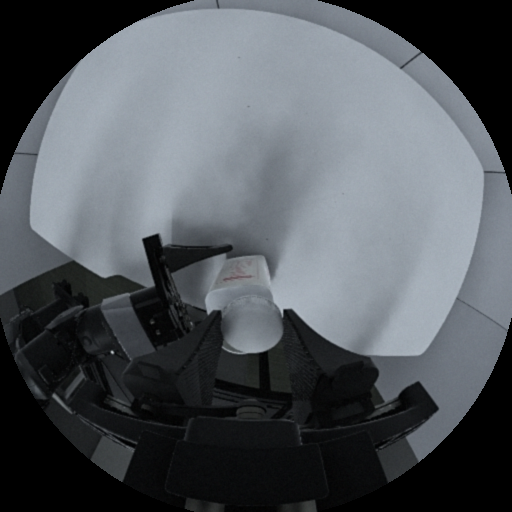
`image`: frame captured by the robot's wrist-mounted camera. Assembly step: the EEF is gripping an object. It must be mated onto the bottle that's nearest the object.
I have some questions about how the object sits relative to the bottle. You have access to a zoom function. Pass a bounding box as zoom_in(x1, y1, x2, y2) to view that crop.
zoom_in(170, 230, 310, 370)
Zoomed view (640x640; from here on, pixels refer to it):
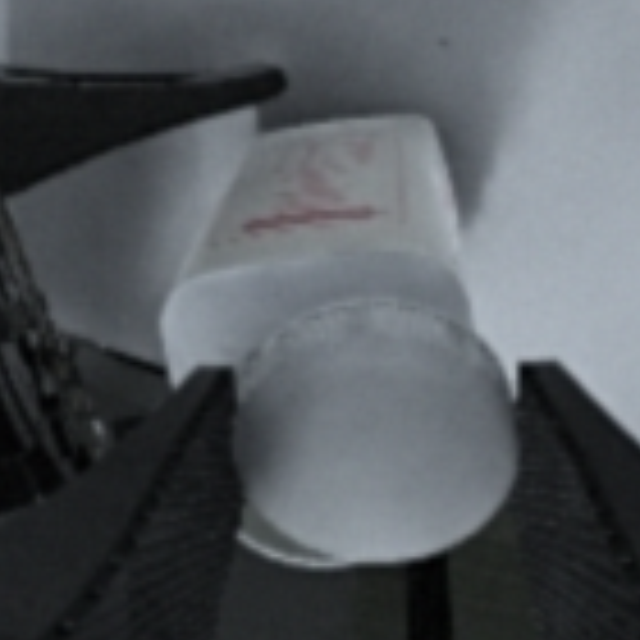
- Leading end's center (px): (377, 417)
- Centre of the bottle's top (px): (314, 491)
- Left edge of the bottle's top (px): (204, 479)
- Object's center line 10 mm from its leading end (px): (376, 458)
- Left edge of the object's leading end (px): (241, 405)
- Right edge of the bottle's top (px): (426, 499)
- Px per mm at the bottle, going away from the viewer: 4.6
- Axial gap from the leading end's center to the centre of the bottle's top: 2.6 mm
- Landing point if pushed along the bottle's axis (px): (377, 407)
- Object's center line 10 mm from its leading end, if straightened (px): (376, 459)

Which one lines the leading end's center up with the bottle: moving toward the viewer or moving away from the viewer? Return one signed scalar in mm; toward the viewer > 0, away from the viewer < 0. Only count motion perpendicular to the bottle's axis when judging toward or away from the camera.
-17.6

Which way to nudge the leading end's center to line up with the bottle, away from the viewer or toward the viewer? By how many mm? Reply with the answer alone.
17.6 mm away
